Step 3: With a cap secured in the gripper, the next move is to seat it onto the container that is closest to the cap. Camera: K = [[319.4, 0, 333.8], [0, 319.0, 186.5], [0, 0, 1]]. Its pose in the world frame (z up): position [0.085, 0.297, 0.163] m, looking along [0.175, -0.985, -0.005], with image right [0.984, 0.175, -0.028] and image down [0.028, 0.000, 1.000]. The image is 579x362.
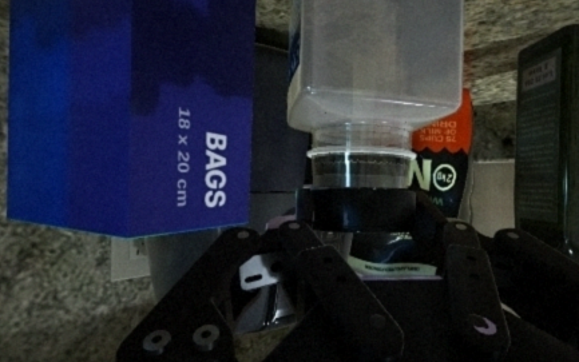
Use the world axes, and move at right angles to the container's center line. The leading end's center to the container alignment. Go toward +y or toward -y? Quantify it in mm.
Hard to tell from this view: probably between 3.0 mm -y and 9.0 mm +y. I'd look again from closer, or from another side.

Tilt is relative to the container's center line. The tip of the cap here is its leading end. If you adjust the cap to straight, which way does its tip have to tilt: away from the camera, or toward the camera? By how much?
Toward the camera, 3 degrees

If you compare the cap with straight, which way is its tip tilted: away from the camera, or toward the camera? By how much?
Away from the camera, 3 degrees

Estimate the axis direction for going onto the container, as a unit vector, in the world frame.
[0.00, 0.00, -1.00]

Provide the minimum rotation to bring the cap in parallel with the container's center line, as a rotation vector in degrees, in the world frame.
[3, 0, 0]

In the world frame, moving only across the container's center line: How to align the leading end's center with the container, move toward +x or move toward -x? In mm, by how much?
-x, 0.8 mm

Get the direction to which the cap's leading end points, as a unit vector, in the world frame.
[0.00, -0.06, -1.00]

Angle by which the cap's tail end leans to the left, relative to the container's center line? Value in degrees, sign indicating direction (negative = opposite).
-1
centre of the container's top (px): [360, 187]
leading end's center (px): [361, 191]
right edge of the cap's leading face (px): [414, 192]
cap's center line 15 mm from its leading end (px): [360, 220]
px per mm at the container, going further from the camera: 0.0
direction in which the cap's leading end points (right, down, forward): [0.02, -1.00, 0.06]
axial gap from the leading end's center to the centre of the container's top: 2.3 mm
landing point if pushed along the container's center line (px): [361, 187]
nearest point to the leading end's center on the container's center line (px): [359, 191]
